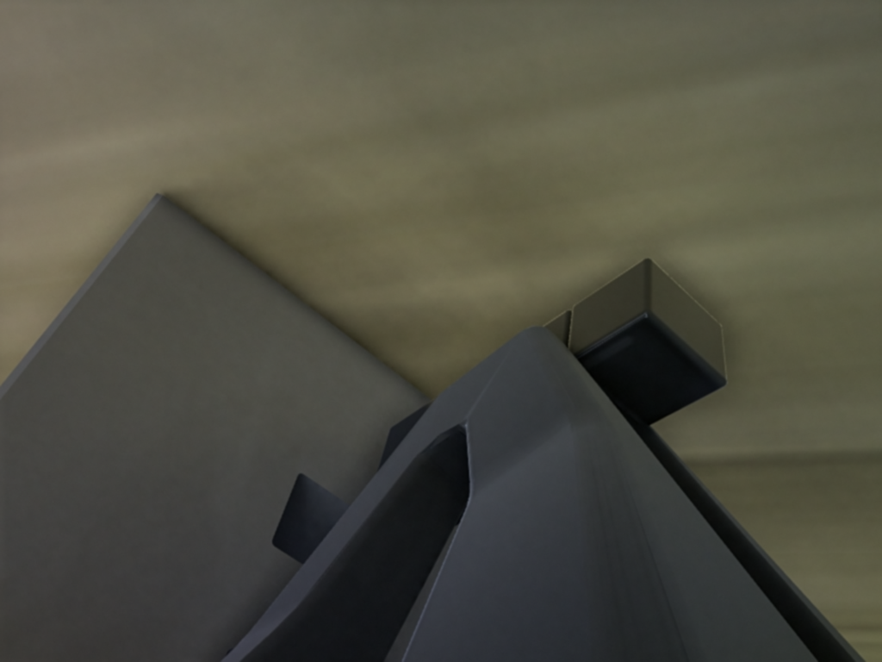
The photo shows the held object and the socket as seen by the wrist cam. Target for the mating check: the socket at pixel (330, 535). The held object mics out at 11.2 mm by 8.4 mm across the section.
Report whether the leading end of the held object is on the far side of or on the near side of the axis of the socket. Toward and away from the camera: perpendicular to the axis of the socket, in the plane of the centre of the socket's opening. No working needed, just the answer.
far side
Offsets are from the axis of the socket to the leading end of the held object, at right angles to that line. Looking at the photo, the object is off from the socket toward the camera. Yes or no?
No
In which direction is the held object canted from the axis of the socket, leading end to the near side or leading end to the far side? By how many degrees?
0°
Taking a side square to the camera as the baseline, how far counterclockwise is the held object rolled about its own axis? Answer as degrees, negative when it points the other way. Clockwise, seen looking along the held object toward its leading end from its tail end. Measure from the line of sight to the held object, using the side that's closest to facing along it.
34
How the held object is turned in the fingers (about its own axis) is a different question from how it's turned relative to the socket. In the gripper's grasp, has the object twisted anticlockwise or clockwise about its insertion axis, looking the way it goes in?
Anticlockwise
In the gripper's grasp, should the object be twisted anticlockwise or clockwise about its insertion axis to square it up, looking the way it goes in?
Clockwise
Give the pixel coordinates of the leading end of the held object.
[417, 479]
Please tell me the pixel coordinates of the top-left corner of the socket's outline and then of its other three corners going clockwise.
[299, 471], [384, 528], [363, 602], [270, 544]
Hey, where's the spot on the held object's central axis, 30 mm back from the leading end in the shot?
[615, 362]
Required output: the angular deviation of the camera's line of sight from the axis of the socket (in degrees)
41°
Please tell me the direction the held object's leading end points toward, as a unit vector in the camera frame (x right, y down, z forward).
[-0.65, 0.48, 0.59]
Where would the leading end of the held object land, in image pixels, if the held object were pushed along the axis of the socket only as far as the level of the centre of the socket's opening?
[395, 492]
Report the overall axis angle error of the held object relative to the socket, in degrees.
0°
